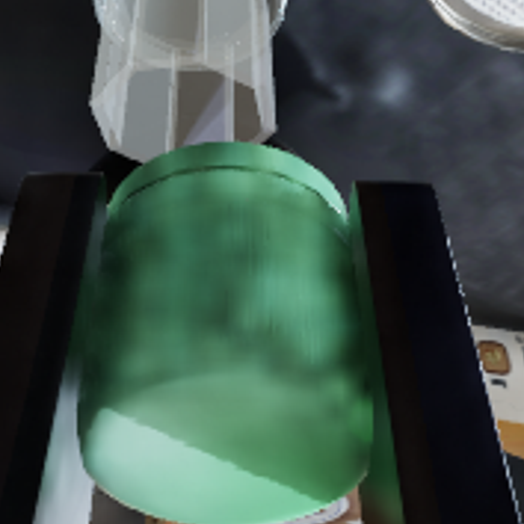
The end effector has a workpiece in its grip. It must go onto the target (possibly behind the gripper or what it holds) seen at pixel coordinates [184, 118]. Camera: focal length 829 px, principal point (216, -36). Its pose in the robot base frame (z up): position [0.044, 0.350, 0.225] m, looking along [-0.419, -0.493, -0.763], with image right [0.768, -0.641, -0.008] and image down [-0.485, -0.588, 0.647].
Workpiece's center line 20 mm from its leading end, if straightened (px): (227, 441)
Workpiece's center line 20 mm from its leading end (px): (225, 423)
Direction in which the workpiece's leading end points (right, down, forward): [0.01, -0.52, 0.86]

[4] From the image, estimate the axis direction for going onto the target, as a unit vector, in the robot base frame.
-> [0.00, 0.00, -1.00]

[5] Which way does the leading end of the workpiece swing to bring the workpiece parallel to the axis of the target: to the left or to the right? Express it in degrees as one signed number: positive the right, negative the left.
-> -0.6

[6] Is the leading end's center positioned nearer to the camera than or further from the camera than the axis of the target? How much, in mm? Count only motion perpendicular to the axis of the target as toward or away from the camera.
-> Further, 4.3 mm

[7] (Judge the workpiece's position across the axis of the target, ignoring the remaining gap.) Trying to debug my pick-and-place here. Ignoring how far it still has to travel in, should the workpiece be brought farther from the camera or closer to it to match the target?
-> Closer

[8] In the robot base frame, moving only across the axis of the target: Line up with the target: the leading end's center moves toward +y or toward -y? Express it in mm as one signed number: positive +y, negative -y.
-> 6.4
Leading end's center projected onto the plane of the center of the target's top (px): (226, 143)
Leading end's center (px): (226, 230)

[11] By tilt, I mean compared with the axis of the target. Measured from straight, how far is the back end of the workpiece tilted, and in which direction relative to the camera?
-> 9.3°, toward the camera

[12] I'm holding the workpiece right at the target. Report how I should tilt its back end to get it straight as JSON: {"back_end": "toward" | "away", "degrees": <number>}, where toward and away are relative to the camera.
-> {"back_end": "away", "degrees": 9.3}

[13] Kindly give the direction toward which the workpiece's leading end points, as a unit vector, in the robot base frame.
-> [-0.10, -0.13, -0.99]

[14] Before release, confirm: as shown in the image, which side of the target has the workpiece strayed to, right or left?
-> Right

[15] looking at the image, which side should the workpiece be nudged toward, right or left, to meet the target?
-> left
